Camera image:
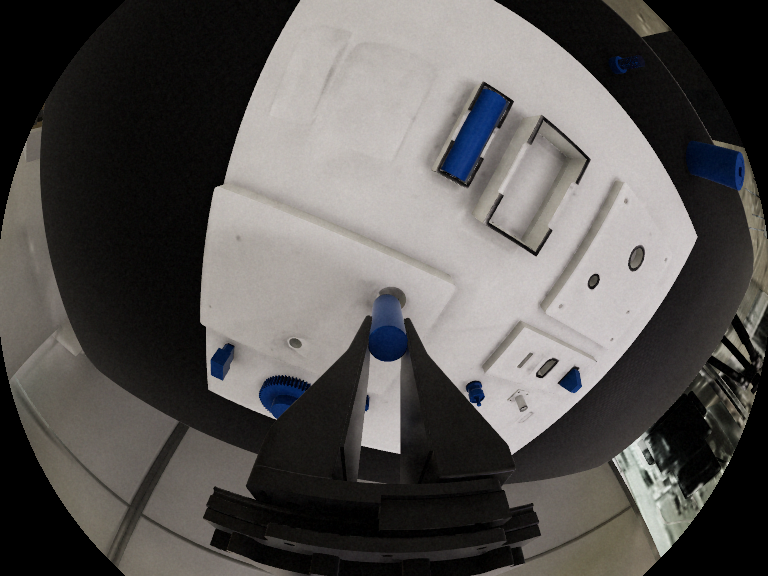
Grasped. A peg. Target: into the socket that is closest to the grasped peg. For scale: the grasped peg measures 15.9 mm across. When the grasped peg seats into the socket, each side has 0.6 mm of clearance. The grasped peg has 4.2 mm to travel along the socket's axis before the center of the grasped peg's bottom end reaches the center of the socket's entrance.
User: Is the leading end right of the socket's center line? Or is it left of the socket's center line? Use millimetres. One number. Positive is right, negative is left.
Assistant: -2

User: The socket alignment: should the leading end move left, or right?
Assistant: Right

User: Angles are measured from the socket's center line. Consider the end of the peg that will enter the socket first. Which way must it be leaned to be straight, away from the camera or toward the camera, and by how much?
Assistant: Toward the camera, 15°

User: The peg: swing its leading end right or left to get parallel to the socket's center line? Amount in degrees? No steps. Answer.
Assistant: 1° right

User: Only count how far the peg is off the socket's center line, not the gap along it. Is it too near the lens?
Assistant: No

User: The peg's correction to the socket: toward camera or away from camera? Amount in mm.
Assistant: Toward camera, 2 mm.

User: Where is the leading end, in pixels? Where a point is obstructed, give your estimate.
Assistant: (386, 307)

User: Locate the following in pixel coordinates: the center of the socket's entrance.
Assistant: (391, 300)

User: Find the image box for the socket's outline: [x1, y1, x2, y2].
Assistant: [376, 287, 405, 312]

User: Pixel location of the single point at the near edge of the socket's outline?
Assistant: (391, 286)

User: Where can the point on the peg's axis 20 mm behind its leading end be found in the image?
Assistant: (387, 319)

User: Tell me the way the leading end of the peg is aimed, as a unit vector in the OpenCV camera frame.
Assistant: [0.00, -0.23, 0.97]

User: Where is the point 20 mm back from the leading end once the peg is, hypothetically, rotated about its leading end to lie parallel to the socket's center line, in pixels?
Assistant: (386, 328)

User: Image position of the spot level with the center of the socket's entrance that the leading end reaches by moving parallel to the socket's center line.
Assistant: (386, 303)
